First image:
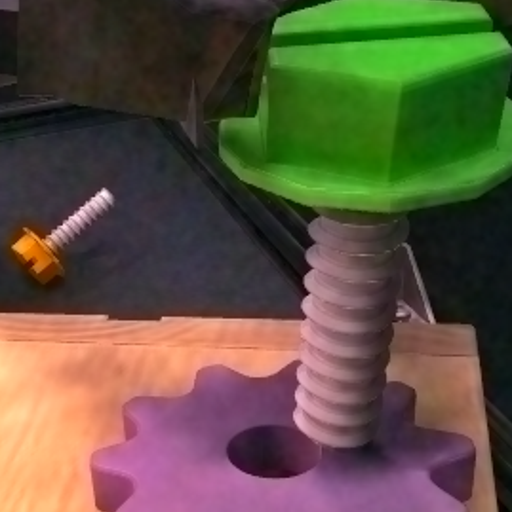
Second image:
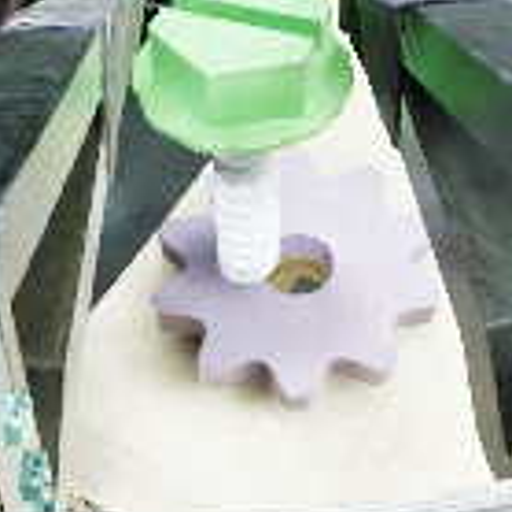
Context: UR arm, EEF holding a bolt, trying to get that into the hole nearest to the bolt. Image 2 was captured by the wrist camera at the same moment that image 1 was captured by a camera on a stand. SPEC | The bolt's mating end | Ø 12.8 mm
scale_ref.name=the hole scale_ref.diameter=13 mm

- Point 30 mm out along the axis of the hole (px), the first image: (268, 265)
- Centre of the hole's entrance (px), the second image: (297, 263)

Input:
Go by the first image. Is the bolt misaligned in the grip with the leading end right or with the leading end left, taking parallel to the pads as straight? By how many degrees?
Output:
Left, 1°

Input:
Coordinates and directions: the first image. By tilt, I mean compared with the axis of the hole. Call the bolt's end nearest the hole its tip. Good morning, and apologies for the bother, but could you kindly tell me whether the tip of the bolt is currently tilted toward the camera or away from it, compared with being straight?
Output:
Away

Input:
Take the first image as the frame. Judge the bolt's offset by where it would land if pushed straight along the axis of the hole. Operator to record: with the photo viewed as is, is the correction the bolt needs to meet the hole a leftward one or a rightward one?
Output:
Leftward

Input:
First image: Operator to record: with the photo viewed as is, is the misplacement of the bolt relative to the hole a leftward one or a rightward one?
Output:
Rightward
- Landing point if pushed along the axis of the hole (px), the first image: (331, 436)
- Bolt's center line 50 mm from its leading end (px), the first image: (366, 111)
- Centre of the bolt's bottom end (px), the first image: (331, 428)

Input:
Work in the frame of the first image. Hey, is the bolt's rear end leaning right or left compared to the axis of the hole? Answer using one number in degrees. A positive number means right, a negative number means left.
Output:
4
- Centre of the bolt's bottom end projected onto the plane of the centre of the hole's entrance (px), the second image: (248, 265)
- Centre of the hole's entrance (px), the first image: (273, 450)

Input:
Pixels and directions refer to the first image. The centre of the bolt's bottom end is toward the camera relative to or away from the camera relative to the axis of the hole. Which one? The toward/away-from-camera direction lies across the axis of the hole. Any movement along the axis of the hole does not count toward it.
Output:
Away

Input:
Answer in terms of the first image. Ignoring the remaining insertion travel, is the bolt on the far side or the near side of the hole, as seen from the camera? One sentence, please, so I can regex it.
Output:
It is on the far side.
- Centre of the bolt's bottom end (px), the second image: (248, 261)
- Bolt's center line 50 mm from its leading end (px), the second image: (242, 65)
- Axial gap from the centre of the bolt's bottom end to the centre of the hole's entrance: 1.4 mm

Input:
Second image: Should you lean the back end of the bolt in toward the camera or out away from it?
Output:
toward
